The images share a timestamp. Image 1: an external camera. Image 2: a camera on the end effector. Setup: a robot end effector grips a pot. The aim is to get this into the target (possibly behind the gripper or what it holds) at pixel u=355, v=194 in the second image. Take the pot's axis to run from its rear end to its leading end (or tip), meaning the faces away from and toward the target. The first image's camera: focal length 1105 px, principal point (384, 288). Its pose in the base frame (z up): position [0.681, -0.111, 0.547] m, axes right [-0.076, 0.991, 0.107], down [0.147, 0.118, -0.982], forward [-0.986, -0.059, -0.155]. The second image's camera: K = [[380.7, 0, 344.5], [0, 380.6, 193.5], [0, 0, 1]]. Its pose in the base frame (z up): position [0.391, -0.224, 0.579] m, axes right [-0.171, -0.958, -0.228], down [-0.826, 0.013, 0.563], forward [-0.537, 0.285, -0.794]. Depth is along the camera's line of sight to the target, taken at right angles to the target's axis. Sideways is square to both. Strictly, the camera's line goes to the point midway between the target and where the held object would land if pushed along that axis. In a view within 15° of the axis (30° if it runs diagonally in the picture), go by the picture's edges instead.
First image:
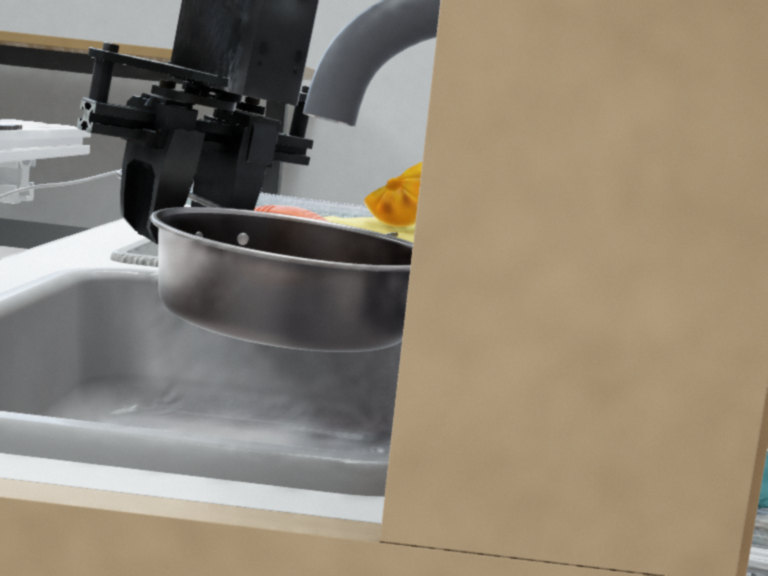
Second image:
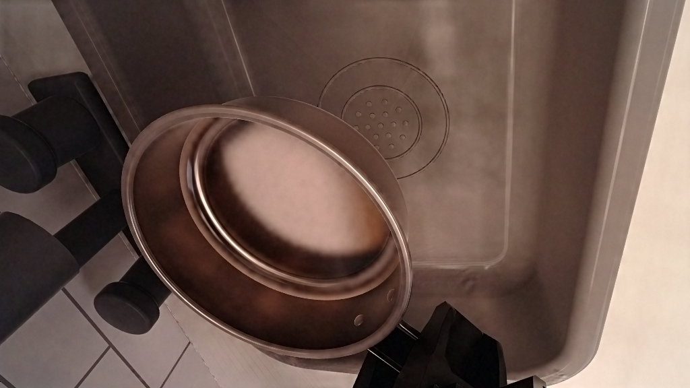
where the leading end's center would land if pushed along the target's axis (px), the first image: (283, 342)
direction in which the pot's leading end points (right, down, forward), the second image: [0.28, -0.55, 0.79]
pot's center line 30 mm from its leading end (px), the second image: (256, 260)
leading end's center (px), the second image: (294, 204)

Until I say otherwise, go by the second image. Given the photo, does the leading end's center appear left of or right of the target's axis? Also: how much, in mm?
left, 18.8 mm

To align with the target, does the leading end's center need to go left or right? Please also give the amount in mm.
right, 18.8 mm
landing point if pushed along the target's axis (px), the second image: (300, 193)
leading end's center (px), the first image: (285, 320)

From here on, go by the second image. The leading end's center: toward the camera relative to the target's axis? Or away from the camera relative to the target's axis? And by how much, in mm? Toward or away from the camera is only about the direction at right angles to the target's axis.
away, 10.7 mm

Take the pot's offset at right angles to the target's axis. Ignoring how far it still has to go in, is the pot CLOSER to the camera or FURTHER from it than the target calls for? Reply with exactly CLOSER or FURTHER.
FURTHER
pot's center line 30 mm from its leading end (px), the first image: (298, 234)
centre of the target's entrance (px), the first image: (221, 334)

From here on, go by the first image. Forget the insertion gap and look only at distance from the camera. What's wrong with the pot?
Too close to the camera.

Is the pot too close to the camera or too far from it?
Too close

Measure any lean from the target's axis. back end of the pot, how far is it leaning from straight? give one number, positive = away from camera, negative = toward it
-2°

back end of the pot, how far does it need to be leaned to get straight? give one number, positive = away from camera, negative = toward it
+2°
